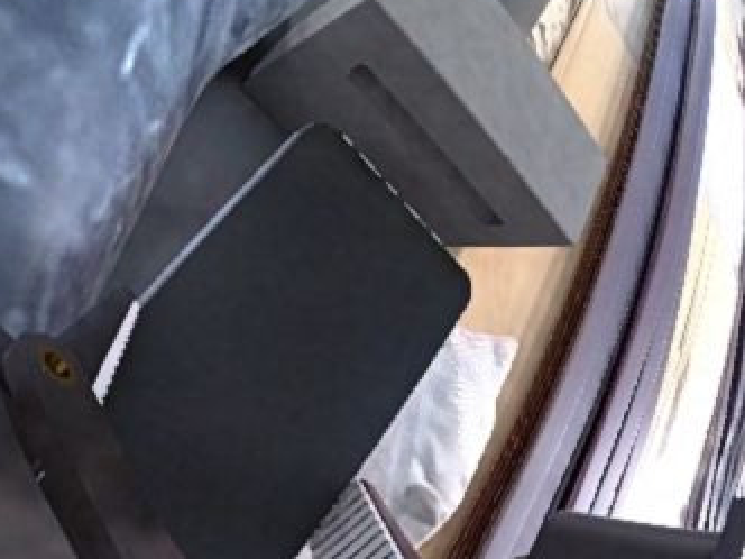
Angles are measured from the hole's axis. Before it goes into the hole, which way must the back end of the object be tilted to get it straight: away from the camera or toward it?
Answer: The back end must be tilted 4° away from the camera.

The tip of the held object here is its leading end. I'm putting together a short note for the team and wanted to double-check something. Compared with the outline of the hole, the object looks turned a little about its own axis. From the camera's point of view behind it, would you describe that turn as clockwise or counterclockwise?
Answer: Counterclockwise

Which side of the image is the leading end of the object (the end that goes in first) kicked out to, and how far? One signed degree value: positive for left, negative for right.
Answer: -5°

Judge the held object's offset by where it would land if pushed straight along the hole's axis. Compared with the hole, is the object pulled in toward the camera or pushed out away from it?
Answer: Pulled in
